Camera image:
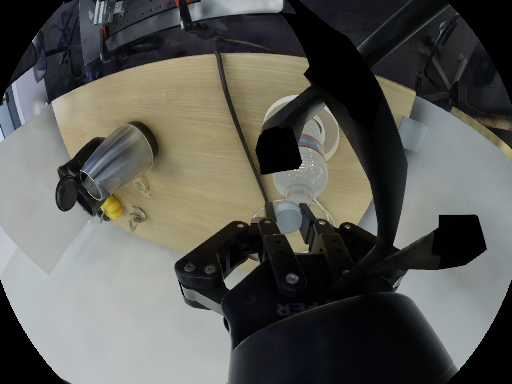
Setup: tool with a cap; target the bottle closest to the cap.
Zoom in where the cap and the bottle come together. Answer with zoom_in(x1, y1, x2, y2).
zoom_in(240, 150, 340, 250)
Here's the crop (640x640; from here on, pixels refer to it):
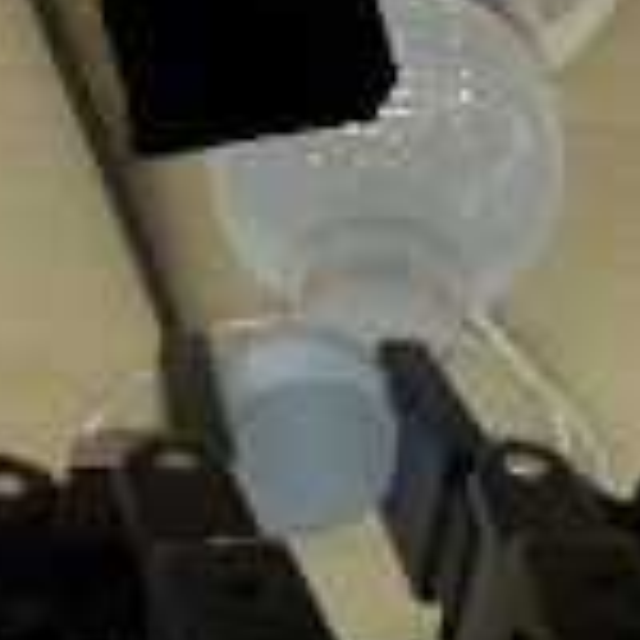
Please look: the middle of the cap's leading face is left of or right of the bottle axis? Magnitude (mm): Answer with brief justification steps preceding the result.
Leading end at (291, 416), bottle at (373, 347)
Gap along the axis ≈ 13.7 mm
Pushed straight on, it lands at (301, 350)
Its miss has a component of 71.1 px left
Scale that way ≈ 6.74 px/mm
Offset = 71.1 / 6.74 = 10.5 mm
So: Left, 10.5 mm
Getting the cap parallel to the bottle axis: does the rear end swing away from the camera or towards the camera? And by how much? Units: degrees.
Away, 16°
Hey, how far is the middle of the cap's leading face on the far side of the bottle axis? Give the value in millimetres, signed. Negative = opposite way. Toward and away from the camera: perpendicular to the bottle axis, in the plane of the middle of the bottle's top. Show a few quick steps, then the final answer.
Leading end at (291, 416), bottle at (373, 347)
Gap along the axis ≈ 13.7 mm
Pushed straight on, it lands at (301, 350)
Its miss has a component of 10.7 px away from the camera
Scale that way ≈ 4.94 px/mm
Offset = 10.7 / 4.94 = 2.2 mm
So: 2.2
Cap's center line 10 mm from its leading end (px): (302, 455)
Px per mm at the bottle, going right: 6.8
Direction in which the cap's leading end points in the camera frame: [-0.01, -0.41, 0.91]
